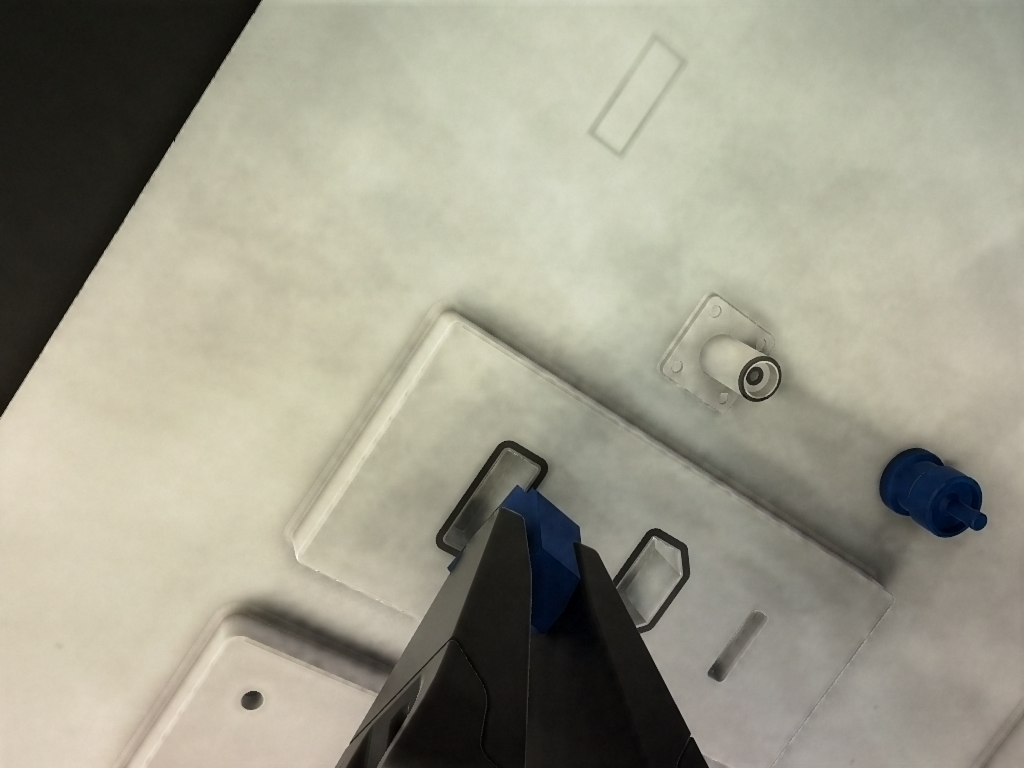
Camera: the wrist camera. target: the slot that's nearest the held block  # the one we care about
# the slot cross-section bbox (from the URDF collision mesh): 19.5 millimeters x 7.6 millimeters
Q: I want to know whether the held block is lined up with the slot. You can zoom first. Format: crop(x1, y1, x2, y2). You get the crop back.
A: crop(340, 410, 660, 730)
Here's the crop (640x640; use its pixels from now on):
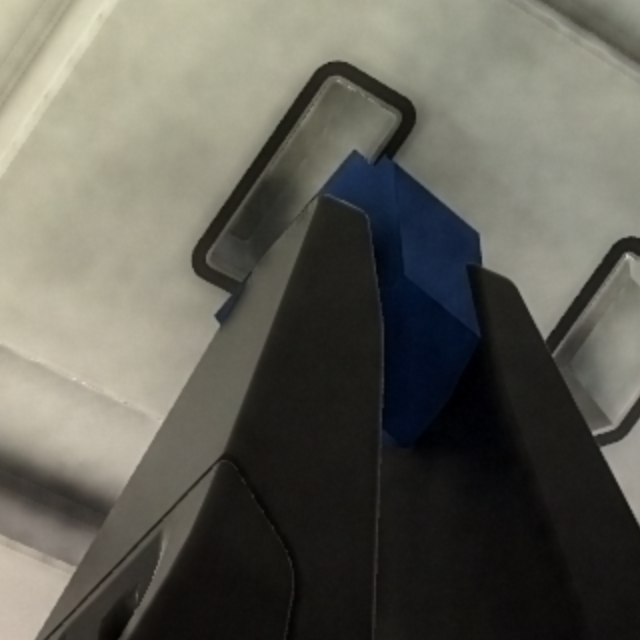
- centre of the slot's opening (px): (304, 188)
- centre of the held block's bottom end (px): (313, 255)
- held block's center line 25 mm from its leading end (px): (403, 359)
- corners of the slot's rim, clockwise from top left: (333, 77), (399, 117), (276, 295), (208, 259)
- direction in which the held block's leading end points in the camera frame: [-0.27, -0.15, 0.95]
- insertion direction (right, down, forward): [-0.29, -0.30, 0.91]
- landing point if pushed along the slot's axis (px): (282, 206)
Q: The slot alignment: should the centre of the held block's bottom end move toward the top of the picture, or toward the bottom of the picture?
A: up
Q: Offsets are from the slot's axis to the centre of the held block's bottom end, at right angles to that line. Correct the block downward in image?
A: No
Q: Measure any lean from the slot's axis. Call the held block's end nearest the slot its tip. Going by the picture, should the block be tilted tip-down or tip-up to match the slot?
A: tip-up
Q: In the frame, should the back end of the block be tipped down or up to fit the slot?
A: down
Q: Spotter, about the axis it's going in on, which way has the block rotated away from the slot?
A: Clockwise
